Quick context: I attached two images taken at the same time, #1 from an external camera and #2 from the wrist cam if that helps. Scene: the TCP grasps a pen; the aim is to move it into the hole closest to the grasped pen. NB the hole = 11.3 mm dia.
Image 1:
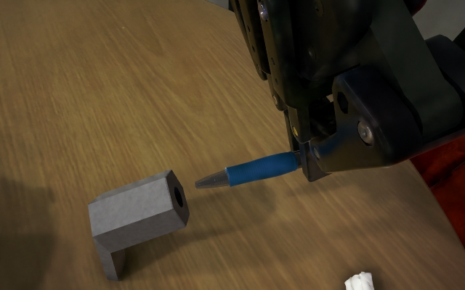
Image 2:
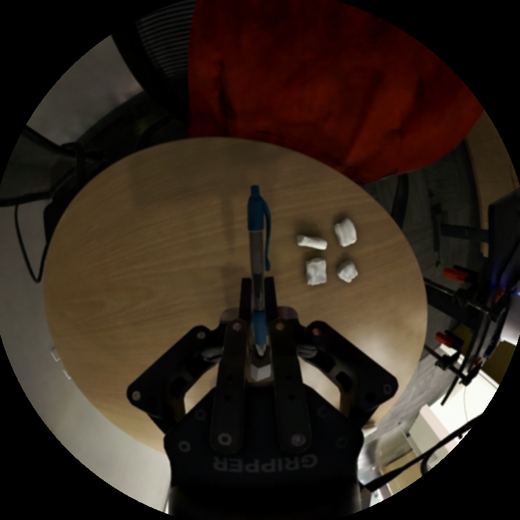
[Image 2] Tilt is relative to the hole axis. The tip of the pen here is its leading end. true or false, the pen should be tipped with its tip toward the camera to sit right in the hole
false
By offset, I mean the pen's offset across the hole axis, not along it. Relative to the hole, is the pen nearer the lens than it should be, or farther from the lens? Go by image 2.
Nearer
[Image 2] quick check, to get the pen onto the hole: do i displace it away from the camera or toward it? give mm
away from the camera, 4.9 mm
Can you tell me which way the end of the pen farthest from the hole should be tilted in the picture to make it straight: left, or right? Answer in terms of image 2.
Right
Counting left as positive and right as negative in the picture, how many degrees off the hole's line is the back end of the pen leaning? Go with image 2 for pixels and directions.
6°
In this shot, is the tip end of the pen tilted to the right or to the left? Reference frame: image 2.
It's tilted to the right.
